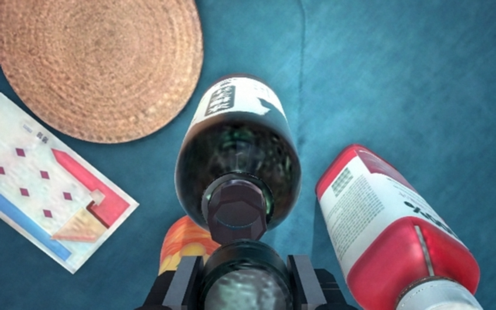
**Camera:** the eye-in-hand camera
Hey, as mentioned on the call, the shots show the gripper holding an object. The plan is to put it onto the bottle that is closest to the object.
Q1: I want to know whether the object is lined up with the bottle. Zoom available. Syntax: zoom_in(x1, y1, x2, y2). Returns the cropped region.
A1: zoom_in(140, 130, 320, 310)
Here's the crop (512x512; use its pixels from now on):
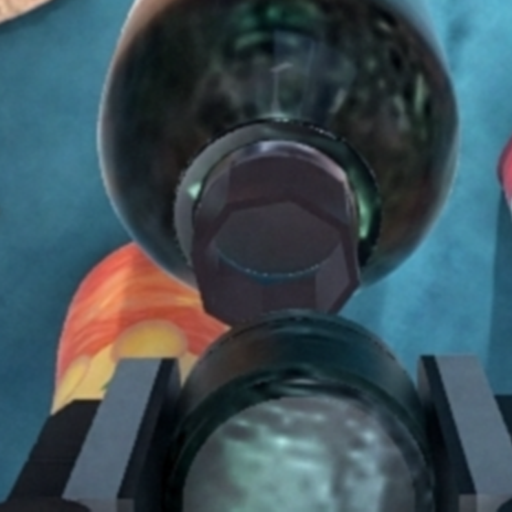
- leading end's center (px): (298, 426)
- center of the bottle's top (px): (275, 269)
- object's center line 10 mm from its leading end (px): (299, 466)
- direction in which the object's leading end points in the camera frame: [-0.01, -0.16, 0.99]
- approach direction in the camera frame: [-0.01, -0.32, 0.95]
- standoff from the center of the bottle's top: 3.12 cm
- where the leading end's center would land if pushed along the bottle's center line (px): (297, 297)
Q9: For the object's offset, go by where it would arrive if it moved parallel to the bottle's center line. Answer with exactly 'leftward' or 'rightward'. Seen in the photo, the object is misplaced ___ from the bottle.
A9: rightward
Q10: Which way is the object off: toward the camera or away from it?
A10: Away from the camera, 4.3 mm.
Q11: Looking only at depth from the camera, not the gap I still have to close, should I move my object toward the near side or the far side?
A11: Toward the near side.
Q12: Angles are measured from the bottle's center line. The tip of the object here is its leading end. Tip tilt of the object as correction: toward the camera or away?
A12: As correction, the tip should be tilted 9° toward the camera.
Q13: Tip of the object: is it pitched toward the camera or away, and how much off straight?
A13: Away, 9°
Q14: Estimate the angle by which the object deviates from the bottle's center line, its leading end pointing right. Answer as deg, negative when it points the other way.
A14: 0
